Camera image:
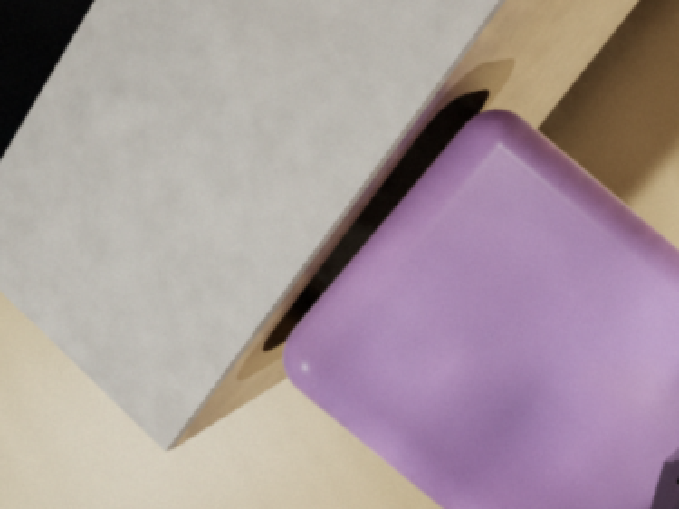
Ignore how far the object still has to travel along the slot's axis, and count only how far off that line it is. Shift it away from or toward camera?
Away

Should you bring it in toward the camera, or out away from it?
Out away from it

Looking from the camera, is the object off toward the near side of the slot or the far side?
Near side

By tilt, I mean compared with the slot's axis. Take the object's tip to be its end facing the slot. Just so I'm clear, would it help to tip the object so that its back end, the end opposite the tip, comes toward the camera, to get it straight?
Yes

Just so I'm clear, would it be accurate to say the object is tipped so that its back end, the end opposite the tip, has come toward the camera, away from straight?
No

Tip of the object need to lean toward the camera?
No

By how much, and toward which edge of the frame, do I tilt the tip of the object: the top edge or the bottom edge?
3° toward the top edge
